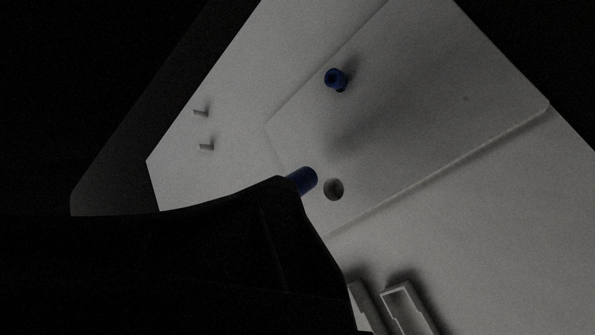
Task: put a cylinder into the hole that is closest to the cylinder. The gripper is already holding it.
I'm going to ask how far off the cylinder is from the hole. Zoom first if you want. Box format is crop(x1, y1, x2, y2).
crop(280, 130, 380, 230)
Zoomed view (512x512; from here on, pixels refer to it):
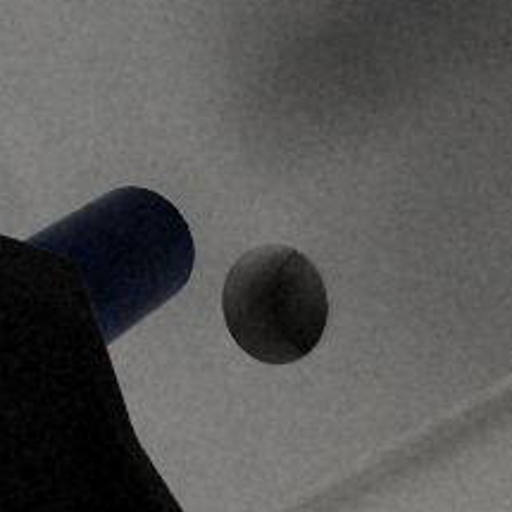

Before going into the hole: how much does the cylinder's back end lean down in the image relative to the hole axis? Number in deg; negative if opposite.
18

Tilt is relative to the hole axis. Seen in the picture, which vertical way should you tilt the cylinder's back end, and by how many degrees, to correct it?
Up, 18°

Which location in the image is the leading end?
[140, 244]

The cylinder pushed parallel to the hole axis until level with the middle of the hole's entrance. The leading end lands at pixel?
[244, 240]

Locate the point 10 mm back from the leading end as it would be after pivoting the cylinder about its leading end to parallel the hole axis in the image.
[92, 245]

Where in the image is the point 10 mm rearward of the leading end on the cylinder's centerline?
[100, 270]

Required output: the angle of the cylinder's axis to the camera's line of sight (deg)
35

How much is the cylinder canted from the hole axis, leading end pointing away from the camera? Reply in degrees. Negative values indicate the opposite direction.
4

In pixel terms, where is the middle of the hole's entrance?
[273, 303]

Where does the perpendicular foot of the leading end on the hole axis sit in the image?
[170, 314]

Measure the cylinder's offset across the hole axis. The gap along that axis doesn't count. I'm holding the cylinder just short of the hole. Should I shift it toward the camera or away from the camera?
I should shift it toward the camera.

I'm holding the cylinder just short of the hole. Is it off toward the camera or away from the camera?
It's off away from the camera.

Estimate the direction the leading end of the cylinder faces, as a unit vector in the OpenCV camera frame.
[0.51, -0.28, 0.81]
